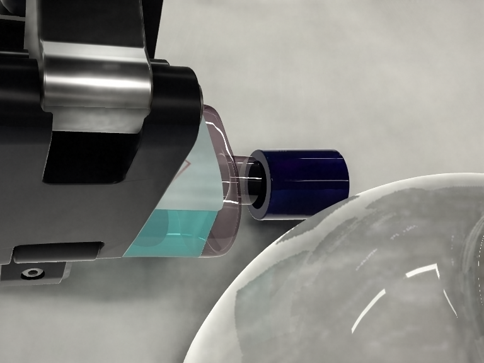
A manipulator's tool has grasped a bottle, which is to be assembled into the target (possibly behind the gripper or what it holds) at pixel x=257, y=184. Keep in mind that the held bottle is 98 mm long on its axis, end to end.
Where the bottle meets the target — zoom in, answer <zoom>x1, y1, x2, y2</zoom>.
<zoom>150, 110, 290, 250</zoom>
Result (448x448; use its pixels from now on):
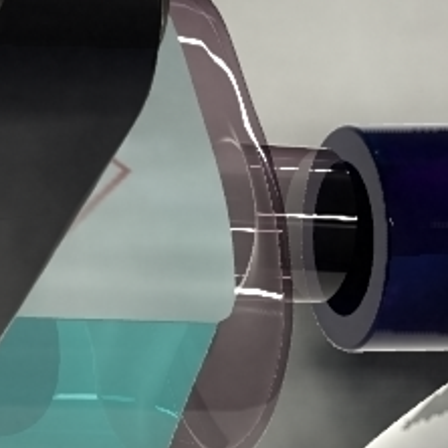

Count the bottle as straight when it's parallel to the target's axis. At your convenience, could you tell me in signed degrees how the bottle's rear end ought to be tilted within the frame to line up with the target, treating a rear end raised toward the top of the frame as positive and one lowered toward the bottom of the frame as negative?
-3°

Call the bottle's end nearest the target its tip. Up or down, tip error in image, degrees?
Down 3°

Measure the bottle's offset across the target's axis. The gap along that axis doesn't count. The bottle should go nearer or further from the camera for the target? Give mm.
Further, 1.2 mm.

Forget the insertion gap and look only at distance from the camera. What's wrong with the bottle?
Too close to the camera.

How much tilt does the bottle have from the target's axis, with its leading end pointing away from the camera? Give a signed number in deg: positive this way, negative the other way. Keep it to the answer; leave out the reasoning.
4

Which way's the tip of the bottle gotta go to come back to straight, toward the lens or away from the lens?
Toward

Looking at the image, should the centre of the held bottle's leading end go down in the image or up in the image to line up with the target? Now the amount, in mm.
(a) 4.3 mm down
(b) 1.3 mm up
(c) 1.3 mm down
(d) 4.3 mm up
c

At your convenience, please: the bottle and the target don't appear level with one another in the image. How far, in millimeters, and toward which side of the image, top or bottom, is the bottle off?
Toward the top, 1.3 mm

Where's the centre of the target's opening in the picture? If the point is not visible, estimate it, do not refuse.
(344, 238)

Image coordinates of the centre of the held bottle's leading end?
(318, 224)

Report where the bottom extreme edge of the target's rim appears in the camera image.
(345, 316)

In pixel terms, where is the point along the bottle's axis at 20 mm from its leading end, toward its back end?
(128, 216)

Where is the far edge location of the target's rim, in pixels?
(312, 238)

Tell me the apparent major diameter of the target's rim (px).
156 px

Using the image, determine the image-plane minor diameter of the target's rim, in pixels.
64 px

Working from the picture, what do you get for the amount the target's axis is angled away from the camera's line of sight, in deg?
66°

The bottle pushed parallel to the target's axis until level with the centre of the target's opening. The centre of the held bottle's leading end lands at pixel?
(348, 224)
